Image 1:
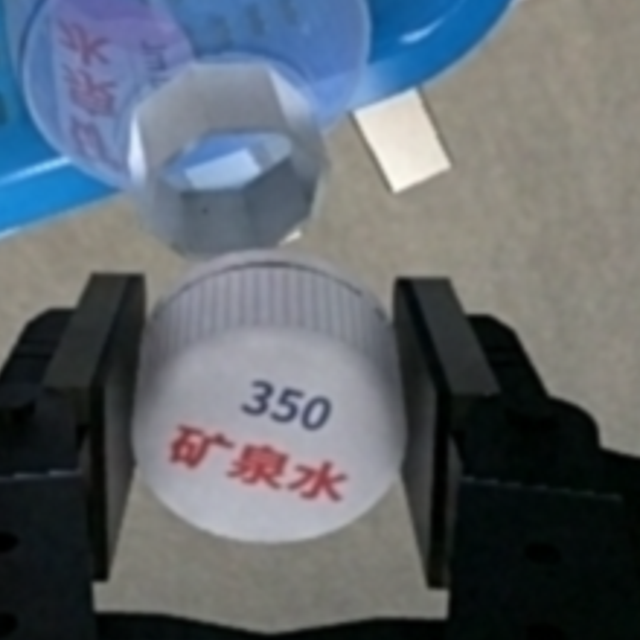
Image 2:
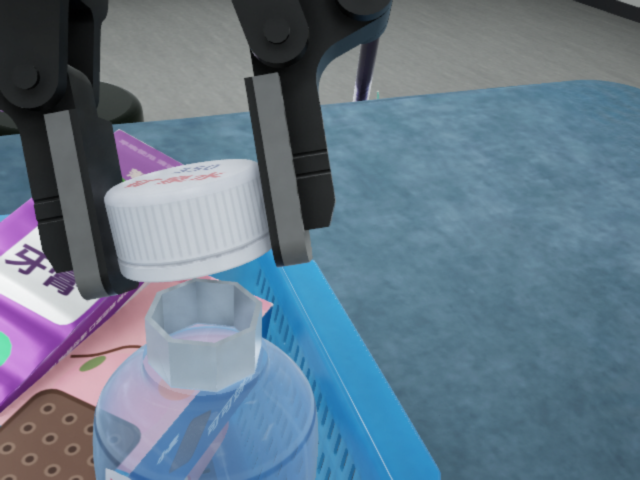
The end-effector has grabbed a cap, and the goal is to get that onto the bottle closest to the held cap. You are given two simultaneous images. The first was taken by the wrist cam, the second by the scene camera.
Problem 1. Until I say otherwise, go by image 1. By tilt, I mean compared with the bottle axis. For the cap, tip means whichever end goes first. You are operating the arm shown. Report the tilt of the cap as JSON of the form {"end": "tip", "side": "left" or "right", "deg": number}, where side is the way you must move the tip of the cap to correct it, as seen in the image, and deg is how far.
{"end": "tip", "side": "left", "deg": 9}
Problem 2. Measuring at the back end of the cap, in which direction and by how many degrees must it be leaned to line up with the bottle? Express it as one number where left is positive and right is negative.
-9°
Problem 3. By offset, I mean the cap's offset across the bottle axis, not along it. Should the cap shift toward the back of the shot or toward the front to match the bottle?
Toward the front
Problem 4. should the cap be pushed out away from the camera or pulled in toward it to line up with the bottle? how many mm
pulled in toward the camera, 8.3 mm
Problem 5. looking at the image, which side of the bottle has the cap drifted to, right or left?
left
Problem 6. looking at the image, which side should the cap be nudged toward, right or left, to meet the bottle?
right
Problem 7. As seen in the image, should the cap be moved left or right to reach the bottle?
Right
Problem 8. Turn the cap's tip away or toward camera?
toward
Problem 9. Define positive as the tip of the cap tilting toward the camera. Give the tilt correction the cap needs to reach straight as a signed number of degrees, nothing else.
17
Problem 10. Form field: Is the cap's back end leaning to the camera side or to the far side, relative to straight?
The back end leans 17° to the camera side.
